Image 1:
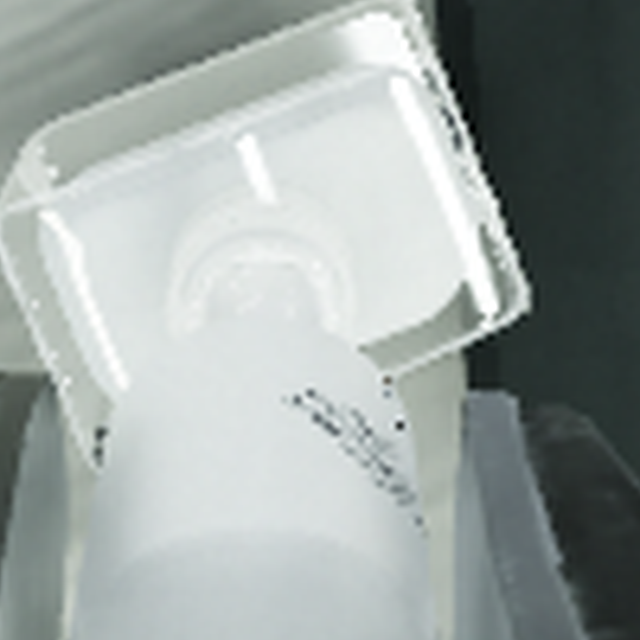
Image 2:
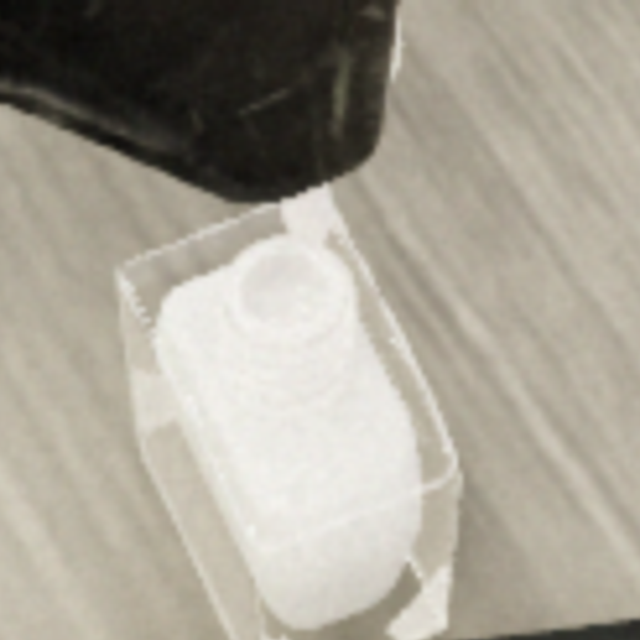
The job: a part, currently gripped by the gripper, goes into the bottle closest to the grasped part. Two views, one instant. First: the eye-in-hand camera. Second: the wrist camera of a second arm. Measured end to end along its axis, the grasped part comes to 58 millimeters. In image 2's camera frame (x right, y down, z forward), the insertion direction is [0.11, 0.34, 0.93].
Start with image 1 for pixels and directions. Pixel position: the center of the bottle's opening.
(262, 317)

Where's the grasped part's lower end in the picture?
(262, 315)

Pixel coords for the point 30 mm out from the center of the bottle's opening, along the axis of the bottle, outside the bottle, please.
(265, 464)

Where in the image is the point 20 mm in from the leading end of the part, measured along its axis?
(259, 421)

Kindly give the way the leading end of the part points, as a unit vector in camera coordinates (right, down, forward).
[-0.03, -0.15, 0.99]

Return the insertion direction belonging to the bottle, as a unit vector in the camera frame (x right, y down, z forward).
[-0.05, -0.13, 0.99]

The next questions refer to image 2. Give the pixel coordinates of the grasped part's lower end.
(308, 240)

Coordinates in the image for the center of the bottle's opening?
(285, 287)

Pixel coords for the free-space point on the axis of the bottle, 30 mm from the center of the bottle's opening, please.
(281, 86)

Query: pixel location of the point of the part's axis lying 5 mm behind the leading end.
(306, 207)

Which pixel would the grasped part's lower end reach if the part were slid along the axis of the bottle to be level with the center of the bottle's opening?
(309, 285)

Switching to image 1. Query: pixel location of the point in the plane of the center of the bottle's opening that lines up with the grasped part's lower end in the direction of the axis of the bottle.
(262, 286)

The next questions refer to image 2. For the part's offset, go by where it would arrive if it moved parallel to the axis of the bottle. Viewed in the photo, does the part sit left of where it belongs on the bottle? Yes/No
No

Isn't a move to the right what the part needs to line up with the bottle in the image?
No

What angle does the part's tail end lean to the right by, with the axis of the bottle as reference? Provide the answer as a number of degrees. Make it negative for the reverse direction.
-1
